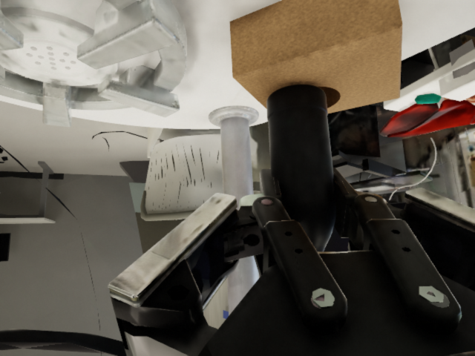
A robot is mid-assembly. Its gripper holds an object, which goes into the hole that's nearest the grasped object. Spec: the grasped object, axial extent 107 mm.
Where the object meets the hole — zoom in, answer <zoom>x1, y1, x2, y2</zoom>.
<zoom>170, 0, 450, 280</zoom>
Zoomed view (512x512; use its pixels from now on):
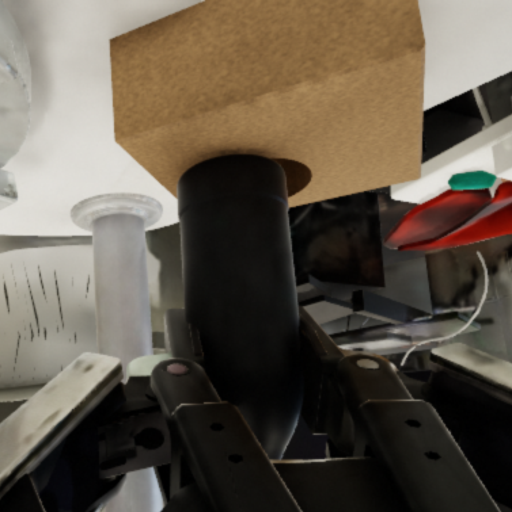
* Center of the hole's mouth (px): (254, 185)
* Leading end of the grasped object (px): (229, 177)
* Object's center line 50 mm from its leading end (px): (242, 342)
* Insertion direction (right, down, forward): [-0.05, -0.98, 0.19]
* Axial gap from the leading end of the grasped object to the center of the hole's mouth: 0.7 mm
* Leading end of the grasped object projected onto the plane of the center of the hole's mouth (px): (229, 175)
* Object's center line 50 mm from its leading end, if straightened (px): (245, 341)
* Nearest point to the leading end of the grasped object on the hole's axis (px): (254, 187)
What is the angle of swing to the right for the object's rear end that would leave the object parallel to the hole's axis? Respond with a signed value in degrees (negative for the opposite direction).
1
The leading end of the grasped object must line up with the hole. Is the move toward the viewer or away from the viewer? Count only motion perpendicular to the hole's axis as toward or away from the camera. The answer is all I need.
Away
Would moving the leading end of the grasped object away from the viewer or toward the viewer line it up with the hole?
Away
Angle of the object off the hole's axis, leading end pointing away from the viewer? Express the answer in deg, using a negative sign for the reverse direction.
0
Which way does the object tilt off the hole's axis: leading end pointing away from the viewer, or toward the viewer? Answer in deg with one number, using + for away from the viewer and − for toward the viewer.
0
